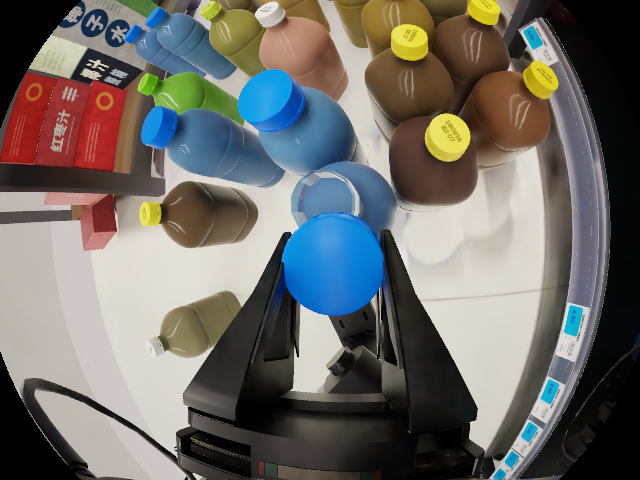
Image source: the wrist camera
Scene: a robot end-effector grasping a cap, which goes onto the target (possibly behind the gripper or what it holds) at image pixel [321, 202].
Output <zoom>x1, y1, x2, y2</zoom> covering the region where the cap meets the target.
<zoom>230, 140, 500, 410</zoom>
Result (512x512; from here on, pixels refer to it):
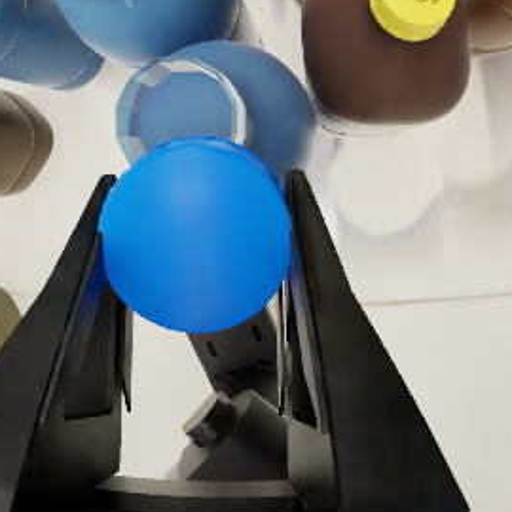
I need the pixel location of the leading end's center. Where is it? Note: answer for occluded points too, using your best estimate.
[199, 224]
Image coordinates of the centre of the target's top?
[173, 119]
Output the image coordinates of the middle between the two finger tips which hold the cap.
[198, 189]
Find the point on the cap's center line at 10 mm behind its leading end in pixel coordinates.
[196, 234]
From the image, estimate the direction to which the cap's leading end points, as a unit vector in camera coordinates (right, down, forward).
[0.14, -0.15, 0.98]
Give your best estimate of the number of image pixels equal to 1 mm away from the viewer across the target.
3.5
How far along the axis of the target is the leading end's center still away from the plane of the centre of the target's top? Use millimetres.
13 mm
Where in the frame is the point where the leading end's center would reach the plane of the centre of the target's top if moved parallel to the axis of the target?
[211, 217]
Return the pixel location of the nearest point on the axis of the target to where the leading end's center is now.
[157, 115]
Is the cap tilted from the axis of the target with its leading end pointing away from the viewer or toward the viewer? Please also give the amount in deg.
Away, 10°
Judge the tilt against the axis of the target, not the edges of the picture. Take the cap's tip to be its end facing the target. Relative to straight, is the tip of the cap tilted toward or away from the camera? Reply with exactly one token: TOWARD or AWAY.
AWAY
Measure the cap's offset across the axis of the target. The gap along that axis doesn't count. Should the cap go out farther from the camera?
Yes
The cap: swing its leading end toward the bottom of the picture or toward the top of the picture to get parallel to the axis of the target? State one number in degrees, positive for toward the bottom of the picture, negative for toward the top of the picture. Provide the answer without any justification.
+5
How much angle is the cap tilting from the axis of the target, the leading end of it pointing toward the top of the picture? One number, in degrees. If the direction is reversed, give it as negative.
+5
